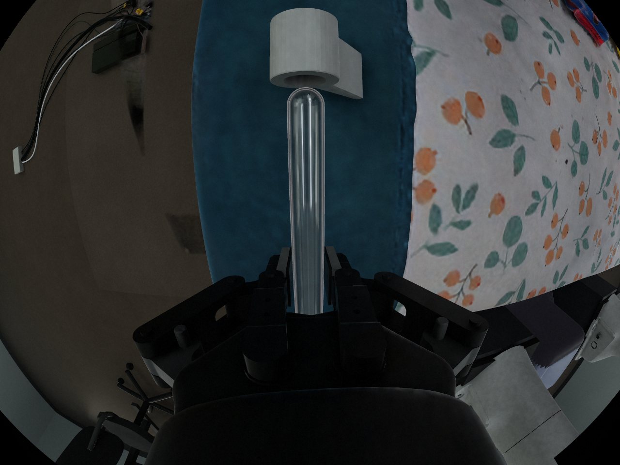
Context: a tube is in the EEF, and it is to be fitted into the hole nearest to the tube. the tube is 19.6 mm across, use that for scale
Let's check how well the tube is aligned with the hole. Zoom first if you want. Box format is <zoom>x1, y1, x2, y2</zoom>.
<zoom>190, 0, 420, 230</zoom>
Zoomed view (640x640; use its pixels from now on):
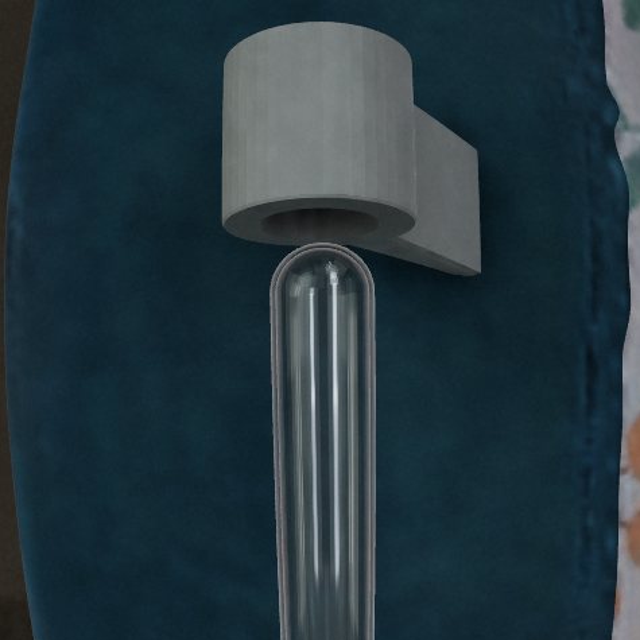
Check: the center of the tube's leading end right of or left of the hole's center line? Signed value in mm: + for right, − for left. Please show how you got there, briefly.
Leading end at (321, 243), hole at (319, 224)
Gap along the axis ≈ 6.1 mm
Pushed straight in, it lands at (321, 214)
Its miss has a component of 2.1 px right
Scale that way ≈ 5.18 px/mm
Offset = 2.1 / 5.18 = 0.4 mm
So: 0.4
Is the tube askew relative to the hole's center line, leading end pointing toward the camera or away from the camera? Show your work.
If it were straight, the tube would be seen about 76° from end-on
It's seen about 79° from end-on
Its rear end leans 79 - 76 = 3° away from the camera, so its leading end points toward the camera
So: toward
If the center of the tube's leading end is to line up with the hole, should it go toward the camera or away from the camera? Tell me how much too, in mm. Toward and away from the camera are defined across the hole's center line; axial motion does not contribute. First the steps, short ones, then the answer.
Leading end at (321, 243), hole at (319, 224)
Gap along the axis ≈ 6.1 mm
Pushed straight in, it lands at (321, 214)
Its miss has a component of 10.7 px toward the camera
Scale that way ≈ 1.33 px/mm
Offset = 10.7 / 1.33 = 8.0 mm
So: away, 8.0 mm
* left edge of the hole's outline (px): (258, 226)
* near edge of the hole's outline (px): (319, 208)
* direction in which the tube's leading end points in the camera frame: [-0.01, -0.92, -0.38]
